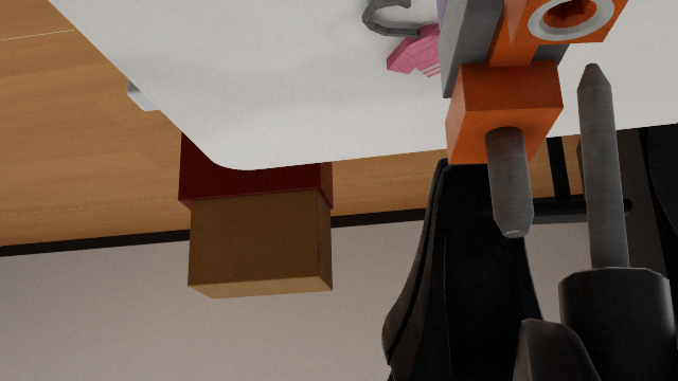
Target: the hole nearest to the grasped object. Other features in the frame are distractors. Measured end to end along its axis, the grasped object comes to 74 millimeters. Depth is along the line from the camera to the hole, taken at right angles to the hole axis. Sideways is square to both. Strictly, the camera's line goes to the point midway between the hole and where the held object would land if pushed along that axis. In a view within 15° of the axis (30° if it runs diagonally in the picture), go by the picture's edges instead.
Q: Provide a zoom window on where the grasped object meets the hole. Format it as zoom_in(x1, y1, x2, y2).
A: zoom_in(378, 0, 678, 300)
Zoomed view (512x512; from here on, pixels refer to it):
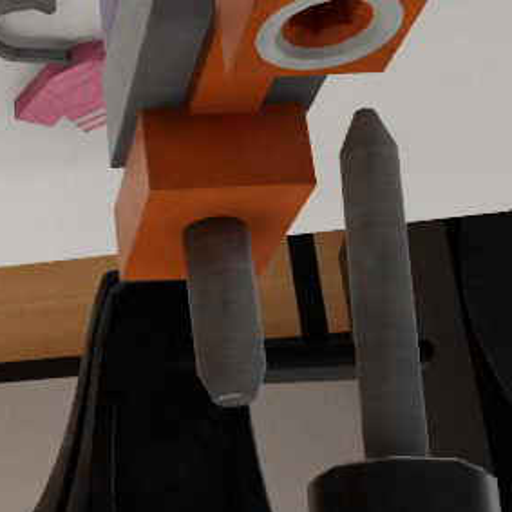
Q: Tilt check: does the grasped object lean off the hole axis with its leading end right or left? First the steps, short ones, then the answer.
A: Leading end at (364, 110)
30 mm back along its center line: (389, 374)
If it were straight, that would be at (412, 372)
The difference has a component of 23.4 px left
At about 10.68 px/mm, that's 23.4 / 10.68 = 2.2 mm
Its tail end leans asin(2.2 / 30) = 4° that way, so its leading end points right
Answer: right
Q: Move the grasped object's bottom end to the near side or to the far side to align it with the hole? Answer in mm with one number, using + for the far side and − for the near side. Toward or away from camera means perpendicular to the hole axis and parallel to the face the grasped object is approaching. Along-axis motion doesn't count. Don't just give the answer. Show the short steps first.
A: Leading end at (364, 110), hole at (328, 30)
Gap along the axis ≈ 6.3 mm
Pushed straight in, it lands at (355, 61)
Its miss has a component of 35.9 px to the far side
Scale that way ≈ 4.81 px/mm
Offset = 35.9 / 4.81 = 7.5 mm
Answer: -7.5
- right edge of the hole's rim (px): (379, 18)
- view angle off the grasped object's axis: 62 deg
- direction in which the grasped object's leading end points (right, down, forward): [0.04, -0.95, 0.32]
